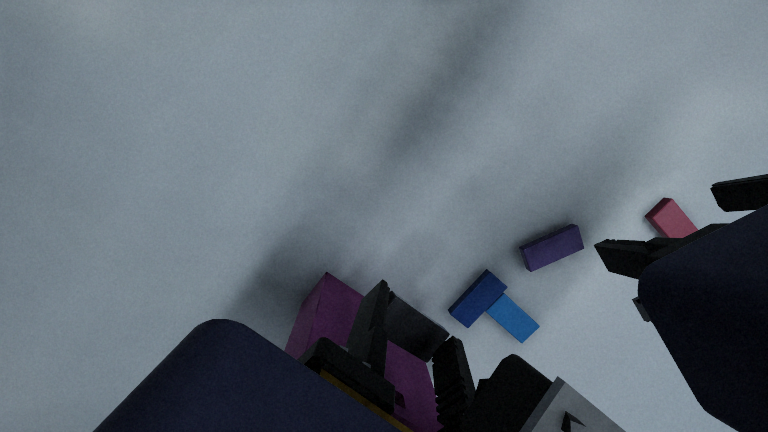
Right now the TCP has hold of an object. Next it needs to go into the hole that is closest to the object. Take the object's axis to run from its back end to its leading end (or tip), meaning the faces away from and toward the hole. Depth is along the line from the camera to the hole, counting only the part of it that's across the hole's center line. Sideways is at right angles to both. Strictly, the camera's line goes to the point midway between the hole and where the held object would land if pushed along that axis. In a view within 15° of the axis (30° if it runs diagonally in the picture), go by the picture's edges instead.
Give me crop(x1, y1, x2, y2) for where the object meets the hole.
crop(280, 262, 450, 432)
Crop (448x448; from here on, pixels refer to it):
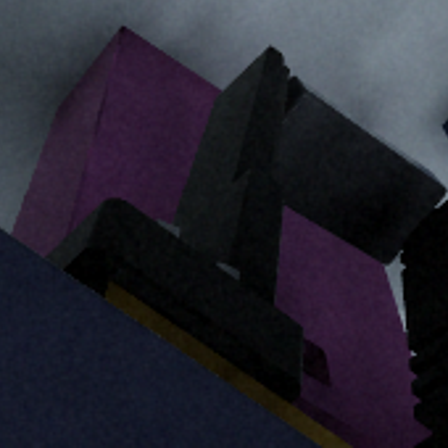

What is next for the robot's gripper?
Tilt the object's back end 9 degrees closer to the camera, pivoting on its leading end. Turn it 13 degrees clockwise, as seen from its back end. Shift the object 15.1 mm closer to the camera. Then guide it straight in.

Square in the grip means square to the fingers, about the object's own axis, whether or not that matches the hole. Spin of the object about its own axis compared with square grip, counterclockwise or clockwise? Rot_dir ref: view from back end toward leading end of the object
Counterclockwise
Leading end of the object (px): [309, 214]
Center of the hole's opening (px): [229, 310]
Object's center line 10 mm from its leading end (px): [343, 173]
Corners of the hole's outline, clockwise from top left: [126, 231], [324, 350], [332, 389], [121, 265]
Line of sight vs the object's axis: 76 degrees
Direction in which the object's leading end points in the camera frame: [-0.64, 0.77, -0.04]
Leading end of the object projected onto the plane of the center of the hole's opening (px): [258, 276]
